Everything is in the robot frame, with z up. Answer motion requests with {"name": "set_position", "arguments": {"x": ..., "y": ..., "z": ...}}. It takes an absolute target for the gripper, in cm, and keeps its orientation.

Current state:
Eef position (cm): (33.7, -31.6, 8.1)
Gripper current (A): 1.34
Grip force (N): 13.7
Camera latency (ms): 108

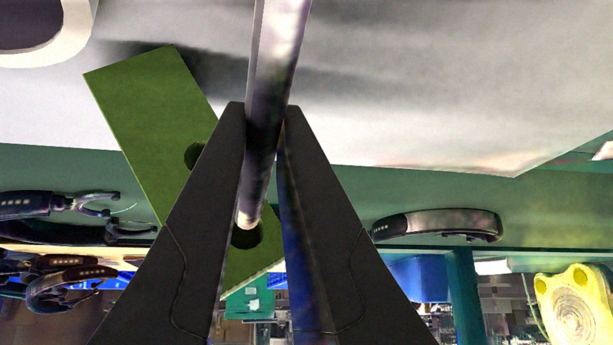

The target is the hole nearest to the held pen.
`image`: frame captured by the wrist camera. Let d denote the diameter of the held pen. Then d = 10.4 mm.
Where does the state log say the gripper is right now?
(33.7, -31.6, 8.1)
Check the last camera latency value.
108 ms
